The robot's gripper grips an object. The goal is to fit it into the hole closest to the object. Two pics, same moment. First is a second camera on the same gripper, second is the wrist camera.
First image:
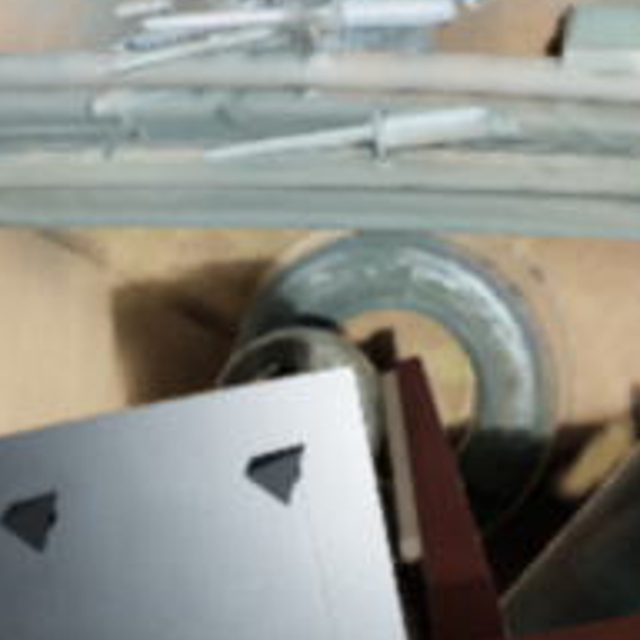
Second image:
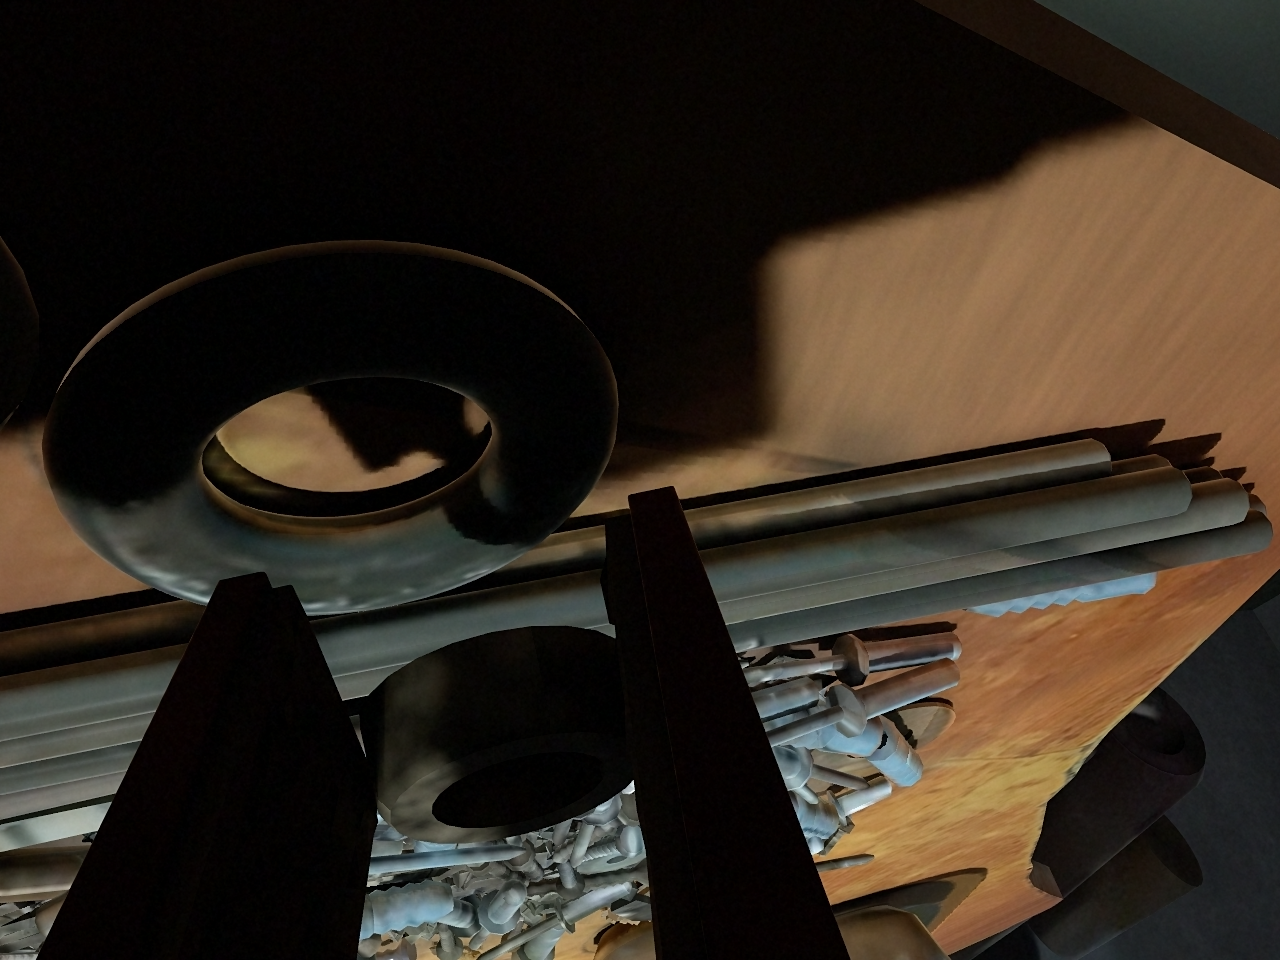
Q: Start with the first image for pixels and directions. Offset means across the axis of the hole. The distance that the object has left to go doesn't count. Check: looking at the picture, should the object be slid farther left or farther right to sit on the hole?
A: Farther right
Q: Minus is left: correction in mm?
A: 9 mm
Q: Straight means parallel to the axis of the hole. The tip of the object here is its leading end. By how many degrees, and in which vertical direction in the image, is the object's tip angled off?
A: 2° up
